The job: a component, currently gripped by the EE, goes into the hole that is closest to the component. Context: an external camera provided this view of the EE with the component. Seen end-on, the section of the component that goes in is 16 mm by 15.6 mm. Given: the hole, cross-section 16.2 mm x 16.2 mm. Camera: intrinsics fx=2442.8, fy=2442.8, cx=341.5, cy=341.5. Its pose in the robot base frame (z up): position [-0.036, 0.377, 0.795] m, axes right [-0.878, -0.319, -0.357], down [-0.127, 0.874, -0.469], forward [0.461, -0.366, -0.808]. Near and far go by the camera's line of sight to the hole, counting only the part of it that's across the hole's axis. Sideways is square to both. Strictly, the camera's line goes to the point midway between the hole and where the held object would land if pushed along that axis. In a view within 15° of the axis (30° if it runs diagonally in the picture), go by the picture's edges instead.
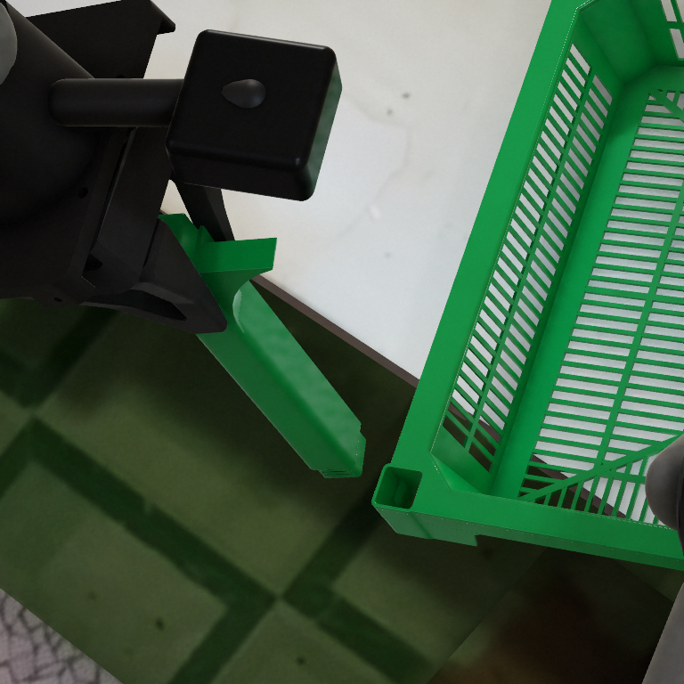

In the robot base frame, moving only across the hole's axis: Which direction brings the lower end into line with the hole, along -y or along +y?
-y

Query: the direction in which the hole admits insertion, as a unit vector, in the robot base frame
[0.00, 0.00, -1.00]

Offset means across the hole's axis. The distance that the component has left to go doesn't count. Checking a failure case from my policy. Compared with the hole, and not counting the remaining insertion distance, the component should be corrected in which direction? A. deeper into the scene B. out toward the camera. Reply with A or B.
B

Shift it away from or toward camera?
Toward

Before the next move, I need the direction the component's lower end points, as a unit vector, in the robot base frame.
[0.01, -0.01, -1.00]

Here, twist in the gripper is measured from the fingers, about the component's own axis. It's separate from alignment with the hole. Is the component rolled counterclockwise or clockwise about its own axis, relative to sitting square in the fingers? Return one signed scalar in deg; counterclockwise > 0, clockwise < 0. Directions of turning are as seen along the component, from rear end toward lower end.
7

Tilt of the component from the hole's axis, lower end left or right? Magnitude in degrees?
0°

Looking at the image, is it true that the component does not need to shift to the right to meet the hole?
No

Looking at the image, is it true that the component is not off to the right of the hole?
Yes

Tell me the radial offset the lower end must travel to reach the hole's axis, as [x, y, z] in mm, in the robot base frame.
[-10.8, -3.5, 0.0]

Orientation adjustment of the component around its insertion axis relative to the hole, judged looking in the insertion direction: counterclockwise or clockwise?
clockwise

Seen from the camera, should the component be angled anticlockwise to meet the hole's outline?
No
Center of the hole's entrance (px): (398, 487)
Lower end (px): (344, 459)
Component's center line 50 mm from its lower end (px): (296, 401)
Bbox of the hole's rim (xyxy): [373, 466, 423, 509]
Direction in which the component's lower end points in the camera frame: [0.35, 0.46, 0.81]
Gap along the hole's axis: 29 mm
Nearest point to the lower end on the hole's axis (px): (372, 455)
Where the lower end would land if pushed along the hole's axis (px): (371, 491)
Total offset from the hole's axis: 11 mm
